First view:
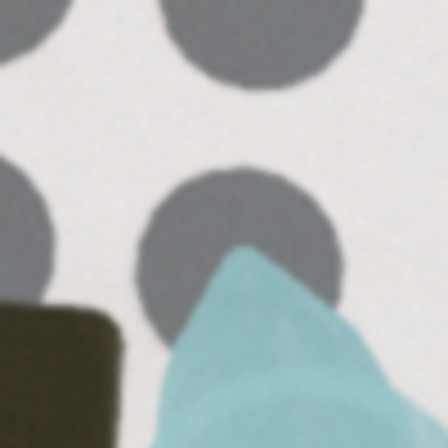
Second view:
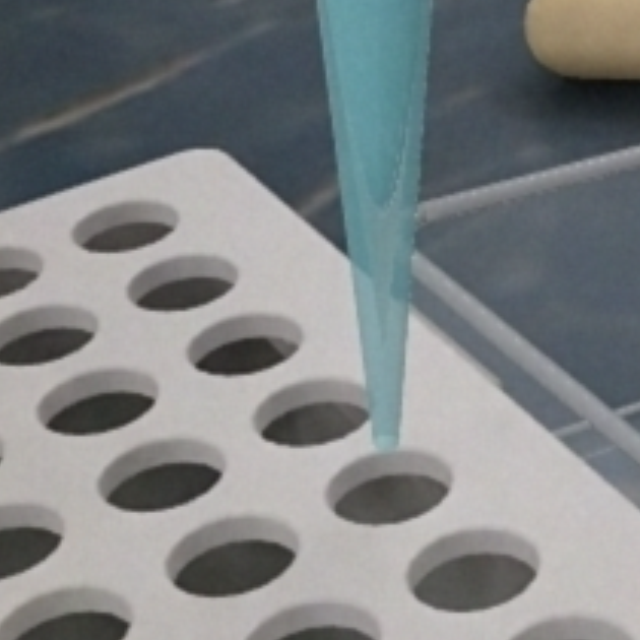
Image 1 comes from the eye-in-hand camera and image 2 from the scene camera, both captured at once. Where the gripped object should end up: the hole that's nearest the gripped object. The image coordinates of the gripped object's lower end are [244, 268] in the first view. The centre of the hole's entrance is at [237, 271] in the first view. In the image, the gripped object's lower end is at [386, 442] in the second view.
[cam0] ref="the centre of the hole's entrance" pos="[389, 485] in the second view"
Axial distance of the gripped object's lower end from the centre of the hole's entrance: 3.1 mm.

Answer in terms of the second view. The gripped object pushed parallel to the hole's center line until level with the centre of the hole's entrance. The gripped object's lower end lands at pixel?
[392, 482]

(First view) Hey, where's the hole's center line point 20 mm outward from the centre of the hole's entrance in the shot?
[219, 273]

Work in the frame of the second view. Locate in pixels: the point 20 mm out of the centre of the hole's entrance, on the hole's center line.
[345, 209]

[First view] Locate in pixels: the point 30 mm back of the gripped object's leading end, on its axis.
[270, 392]

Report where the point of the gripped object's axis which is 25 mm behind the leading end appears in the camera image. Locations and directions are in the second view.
[376, 95]

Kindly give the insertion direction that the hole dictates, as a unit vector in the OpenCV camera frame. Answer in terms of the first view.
[0.02, 0.08, 1.00]

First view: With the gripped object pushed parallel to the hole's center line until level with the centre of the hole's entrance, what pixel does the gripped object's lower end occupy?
[246, 268]

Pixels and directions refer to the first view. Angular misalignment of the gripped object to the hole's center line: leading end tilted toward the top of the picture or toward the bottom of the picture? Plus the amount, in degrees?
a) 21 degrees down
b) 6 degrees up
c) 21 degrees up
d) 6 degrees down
b

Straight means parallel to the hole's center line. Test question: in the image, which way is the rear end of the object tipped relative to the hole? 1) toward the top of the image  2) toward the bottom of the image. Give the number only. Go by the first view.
2

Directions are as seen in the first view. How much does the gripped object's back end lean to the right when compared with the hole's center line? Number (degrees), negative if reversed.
3

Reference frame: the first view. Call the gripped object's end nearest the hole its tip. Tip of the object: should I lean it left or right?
Right.
